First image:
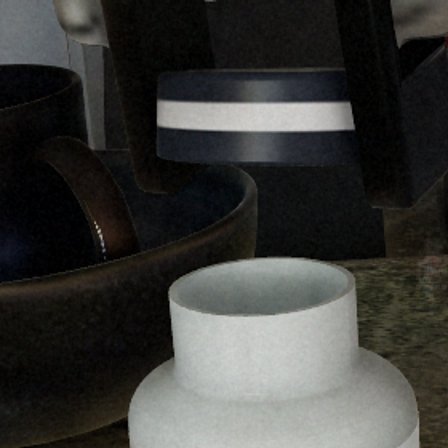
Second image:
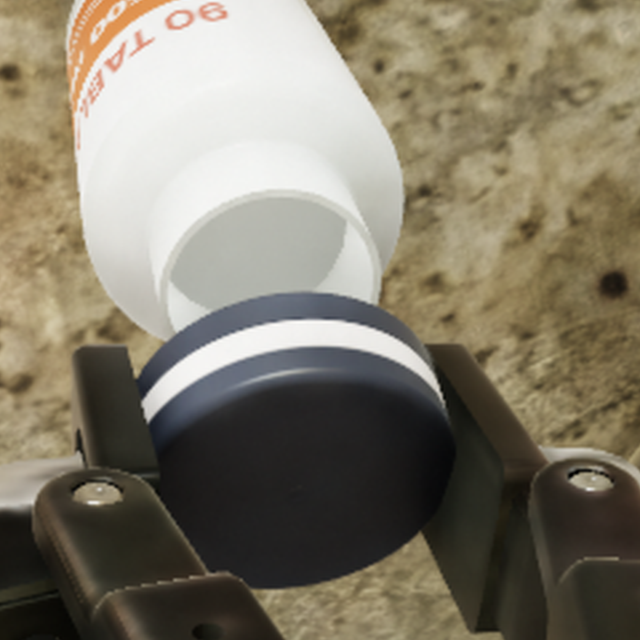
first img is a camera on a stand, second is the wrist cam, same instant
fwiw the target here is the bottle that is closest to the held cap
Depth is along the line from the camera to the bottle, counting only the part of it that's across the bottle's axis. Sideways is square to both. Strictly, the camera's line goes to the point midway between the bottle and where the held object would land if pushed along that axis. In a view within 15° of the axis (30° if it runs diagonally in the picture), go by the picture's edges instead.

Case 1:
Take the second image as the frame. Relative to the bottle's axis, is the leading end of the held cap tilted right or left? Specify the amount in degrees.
4° right

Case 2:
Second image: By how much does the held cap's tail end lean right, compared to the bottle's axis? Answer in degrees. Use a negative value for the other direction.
-4

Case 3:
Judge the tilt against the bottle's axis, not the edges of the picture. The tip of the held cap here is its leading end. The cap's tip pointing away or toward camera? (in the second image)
toward

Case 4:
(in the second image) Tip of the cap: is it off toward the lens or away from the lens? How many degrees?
Toward the lens, 9°

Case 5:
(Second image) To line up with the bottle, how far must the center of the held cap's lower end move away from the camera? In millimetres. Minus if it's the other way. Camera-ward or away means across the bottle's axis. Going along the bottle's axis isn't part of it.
-3.5

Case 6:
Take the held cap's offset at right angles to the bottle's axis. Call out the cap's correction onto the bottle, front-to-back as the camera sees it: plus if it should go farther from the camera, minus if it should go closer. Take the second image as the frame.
-3.5 mm
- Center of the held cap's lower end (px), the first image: x=274, y=156
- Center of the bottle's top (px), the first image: x=260, y=285
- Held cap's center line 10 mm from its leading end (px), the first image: x=276, y=96
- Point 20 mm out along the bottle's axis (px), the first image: x=252, y=172
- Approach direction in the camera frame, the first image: [0.13, 0.95, 0.30]
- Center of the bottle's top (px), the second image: x=271, y=291
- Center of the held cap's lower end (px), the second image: x=281, y=408
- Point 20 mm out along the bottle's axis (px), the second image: x=297, y=371
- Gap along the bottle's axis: 21.9 mm
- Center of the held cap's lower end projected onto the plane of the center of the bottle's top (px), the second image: x=255, y=318
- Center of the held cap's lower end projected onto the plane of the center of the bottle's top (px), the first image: x=282, y=278
